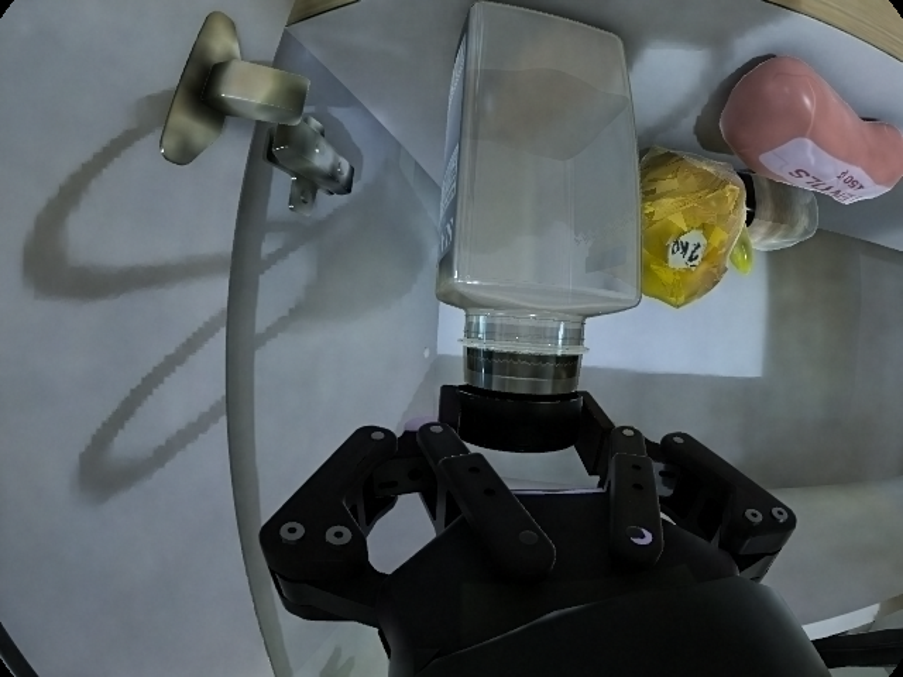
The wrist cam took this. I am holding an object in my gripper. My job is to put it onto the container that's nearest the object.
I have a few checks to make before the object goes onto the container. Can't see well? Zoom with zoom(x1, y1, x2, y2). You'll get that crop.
zoom(390, 330, 610, 550)
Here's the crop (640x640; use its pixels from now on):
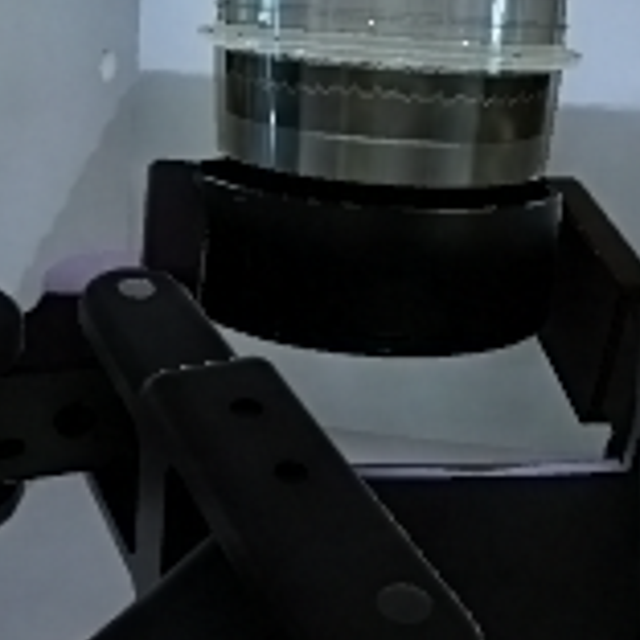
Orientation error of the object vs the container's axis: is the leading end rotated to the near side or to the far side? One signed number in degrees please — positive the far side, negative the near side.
+1
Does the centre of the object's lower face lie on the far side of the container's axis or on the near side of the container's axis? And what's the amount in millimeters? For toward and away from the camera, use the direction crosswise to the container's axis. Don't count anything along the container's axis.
Unclear from this view: somewhere between 16.0 mm to the near side and 2.0 mm to the far side. I'd look again from closer, or from another side.
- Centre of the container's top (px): [381, 156]
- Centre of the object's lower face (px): [376, 177]
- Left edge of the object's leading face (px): [192, 163]
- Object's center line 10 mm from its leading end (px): [370, 244]
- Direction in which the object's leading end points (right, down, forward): [0.06, -1.00, -0.01]
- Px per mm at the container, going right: 6.8
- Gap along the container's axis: 3.1 mm
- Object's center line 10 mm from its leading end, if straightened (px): [370, 243]
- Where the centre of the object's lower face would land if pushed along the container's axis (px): [377, 156]
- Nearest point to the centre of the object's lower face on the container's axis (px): [379, 177]
